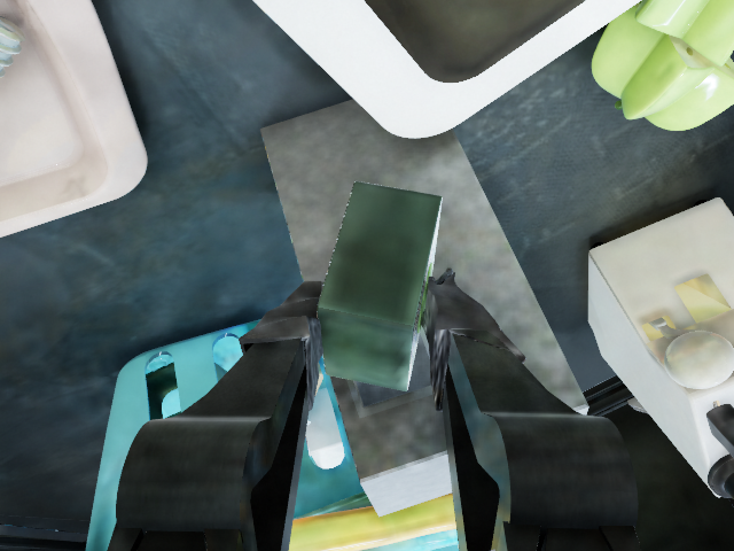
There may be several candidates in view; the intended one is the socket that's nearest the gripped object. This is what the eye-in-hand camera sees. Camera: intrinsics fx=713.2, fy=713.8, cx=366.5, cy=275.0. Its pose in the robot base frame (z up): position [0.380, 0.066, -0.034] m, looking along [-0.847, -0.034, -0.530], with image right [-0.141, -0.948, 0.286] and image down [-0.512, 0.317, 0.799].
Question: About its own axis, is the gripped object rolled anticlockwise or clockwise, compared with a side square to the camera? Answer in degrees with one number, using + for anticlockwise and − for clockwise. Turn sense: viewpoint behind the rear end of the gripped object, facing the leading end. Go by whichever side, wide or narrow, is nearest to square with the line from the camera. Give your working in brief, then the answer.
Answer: Across its leading end, its midline runs from (343, 315) to (420, 330)
Square to the camera, that would run from (341, 322) to (420, 323)
So it's rolled about 11° clockwise
Answer: -11
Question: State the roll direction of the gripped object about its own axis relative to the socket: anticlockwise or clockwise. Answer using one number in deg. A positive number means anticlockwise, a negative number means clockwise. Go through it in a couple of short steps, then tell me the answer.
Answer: Across its leading end, its midline runs from (343, 315) to (420, 330)
Matched to the socket, that would run from (343, 333) to (418, 313)
So it's rolled about 29° clockwise
Answer: -29
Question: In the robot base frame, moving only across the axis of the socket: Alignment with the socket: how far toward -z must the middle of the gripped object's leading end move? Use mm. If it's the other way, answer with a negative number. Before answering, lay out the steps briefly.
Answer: Move to the right ≈ -0.5 mm, along [0.00, -1.00, 0.07]
Move further from the camera ≈ -0.2 mm, along [0.00, -0.07, -1.00]
z: -0.5 × 0.07 + -0.2 × -1.0 = 0.2 mm
Answer: -0.2
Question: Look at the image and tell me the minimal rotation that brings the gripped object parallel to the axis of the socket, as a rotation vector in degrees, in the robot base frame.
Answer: [0, 2, 7]
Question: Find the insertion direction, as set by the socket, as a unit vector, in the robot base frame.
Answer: [-1.00, 0.00, 0.00]
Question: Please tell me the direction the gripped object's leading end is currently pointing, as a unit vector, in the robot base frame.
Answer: [-0.99, 0.13, -0.04]
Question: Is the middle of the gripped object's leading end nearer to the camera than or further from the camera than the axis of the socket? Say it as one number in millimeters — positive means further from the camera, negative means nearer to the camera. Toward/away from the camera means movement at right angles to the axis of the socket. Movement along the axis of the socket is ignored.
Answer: 0.2
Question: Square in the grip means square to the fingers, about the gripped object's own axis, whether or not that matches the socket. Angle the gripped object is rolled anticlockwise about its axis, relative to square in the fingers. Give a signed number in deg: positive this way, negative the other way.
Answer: -12
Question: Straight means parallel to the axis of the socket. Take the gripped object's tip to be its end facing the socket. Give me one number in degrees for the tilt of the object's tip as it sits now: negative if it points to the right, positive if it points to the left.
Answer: +7°
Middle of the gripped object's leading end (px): (381, 323)
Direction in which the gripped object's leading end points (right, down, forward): [0.01, 0.52, 0.86]
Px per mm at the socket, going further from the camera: 3.2
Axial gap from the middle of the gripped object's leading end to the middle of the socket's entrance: 5.3 mm
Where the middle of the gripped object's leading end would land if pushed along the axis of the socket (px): (383, 331)
